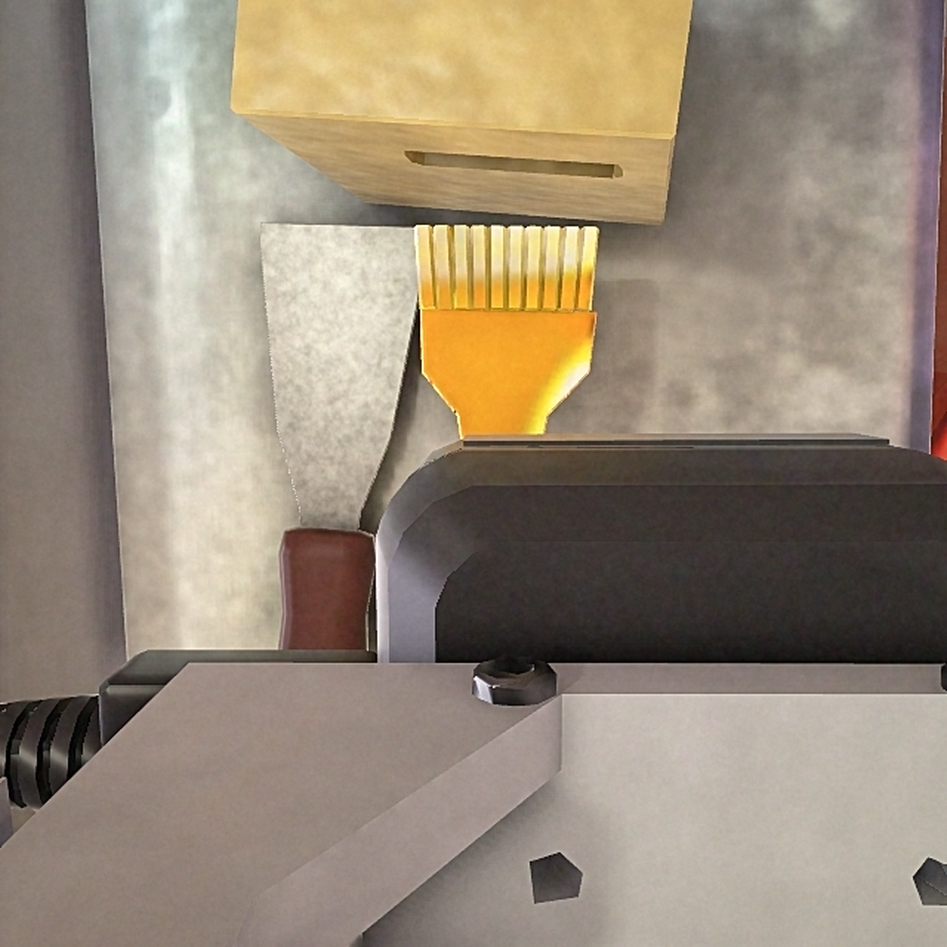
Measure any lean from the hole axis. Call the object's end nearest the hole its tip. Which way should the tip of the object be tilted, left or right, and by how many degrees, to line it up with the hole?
Right, 6 degrees
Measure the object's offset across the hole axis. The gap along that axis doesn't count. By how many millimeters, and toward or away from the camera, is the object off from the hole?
9.3 mm away from the camera.
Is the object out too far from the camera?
Yes
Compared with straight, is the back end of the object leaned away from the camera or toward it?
Toward the camera
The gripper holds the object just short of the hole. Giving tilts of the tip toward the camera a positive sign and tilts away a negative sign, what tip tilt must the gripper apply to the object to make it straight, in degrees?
+2°
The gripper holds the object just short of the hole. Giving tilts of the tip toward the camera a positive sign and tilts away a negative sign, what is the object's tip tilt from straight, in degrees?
-2°
